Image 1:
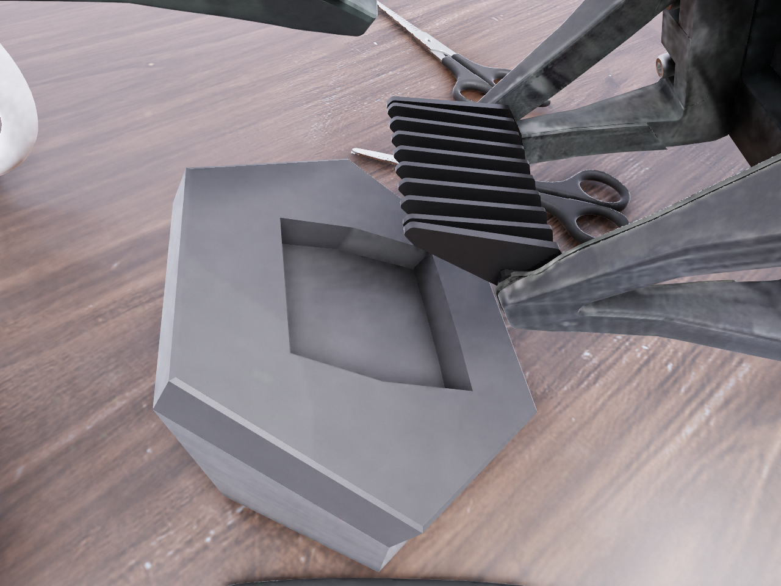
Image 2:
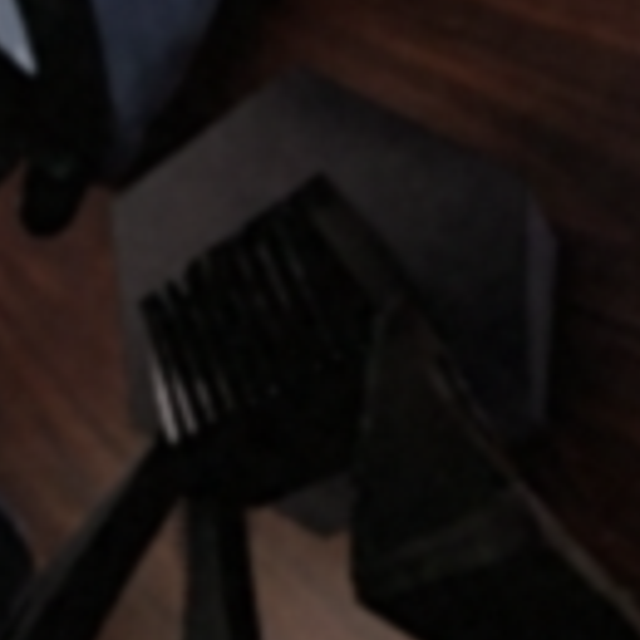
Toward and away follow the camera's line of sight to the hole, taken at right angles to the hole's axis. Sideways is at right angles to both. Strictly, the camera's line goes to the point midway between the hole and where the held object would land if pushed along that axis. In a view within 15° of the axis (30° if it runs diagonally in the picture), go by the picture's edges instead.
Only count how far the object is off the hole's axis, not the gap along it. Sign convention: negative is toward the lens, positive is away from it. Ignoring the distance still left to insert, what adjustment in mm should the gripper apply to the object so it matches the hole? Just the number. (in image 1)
-4.4
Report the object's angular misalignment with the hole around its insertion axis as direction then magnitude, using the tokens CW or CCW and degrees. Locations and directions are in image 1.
CW 3
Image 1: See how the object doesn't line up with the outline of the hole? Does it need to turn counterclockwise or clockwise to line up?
counterclockwise
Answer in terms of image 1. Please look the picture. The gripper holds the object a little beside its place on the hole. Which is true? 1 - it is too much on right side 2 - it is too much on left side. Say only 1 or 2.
1
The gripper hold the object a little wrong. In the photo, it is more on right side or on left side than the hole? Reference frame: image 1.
Right side
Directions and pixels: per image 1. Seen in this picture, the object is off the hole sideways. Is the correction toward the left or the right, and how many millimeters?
Toward the left, 2.1 mm
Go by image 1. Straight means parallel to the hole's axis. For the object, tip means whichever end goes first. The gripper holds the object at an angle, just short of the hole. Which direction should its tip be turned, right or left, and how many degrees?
Right, 9 degrees
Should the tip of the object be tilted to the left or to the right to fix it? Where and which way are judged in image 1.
The tip should be tilted to the right.
